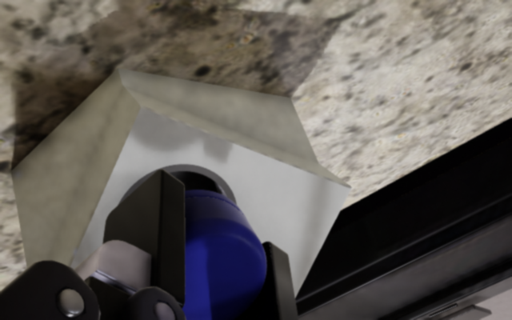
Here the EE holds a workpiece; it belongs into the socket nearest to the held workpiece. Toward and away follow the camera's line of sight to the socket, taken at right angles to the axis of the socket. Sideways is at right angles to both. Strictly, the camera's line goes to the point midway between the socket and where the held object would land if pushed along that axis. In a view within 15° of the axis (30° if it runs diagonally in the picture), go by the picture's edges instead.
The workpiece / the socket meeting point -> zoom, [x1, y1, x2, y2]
[60, 90, 290, 320]
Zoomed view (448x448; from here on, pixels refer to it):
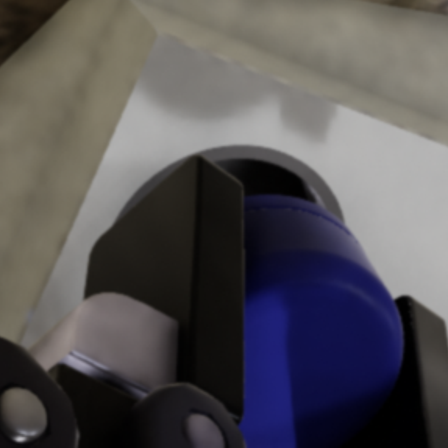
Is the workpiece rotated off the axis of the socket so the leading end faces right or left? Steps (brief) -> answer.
Leading end at [255, 298]
10 mm back along its center line: [273, 339]
If it were straight, that would be at [278, 334]
The difference has a component of 6.9 px left
At about 8.16 px/mm, that's 6.9 / 8.16 = 0.8 mm
Its back end leans asin(0.8 / 10) = 5° that way, so its leading end points right
=> right
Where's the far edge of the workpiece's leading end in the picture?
[306, 377]
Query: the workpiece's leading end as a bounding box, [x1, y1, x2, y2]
[135, 193, 366, 396]
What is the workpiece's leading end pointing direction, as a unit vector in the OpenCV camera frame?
[-0.32, -0.39, 0.87]
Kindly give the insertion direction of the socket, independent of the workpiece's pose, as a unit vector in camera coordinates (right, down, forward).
[-0.39, -0.33, 0.86]
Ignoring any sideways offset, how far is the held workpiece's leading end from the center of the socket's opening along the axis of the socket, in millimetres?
14.9 mm
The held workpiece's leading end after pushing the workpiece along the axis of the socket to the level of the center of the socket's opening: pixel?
[224, 251]
